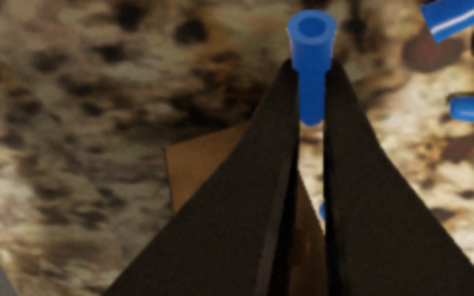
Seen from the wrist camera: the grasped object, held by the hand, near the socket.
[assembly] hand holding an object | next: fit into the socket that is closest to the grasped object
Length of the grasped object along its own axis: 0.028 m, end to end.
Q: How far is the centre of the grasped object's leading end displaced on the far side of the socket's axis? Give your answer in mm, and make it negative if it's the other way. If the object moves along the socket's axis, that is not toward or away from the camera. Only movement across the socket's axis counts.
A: 15
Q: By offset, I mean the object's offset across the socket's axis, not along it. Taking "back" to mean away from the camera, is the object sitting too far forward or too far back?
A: too far back
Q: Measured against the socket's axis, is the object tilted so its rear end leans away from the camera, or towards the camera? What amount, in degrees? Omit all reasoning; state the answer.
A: Towards, 5°
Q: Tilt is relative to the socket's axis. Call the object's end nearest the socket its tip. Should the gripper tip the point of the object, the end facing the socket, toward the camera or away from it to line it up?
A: Toward the camera
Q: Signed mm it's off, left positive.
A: -4 mm
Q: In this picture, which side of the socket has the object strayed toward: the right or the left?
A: It has strayed toward the right.
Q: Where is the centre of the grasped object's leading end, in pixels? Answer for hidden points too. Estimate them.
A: [311, 118]
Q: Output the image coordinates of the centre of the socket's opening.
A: [289, 246]
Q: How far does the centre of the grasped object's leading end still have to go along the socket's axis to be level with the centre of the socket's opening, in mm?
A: 22 mm
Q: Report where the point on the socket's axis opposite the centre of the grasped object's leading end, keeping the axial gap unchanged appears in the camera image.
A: [289, 179]
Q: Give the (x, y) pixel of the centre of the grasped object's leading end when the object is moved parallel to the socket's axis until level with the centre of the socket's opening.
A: [309, 183]
